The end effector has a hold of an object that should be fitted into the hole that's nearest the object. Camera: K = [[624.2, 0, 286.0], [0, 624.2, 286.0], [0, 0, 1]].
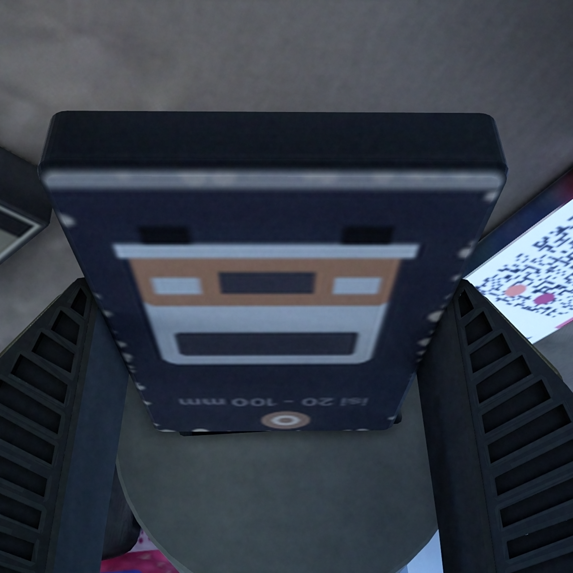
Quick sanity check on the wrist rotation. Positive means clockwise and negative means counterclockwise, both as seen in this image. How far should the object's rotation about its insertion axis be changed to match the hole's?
-3°
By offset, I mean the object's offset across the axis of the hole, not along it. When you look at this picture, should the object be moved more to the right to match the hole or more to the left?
right
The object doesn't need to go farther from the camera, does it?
Yes, it does.
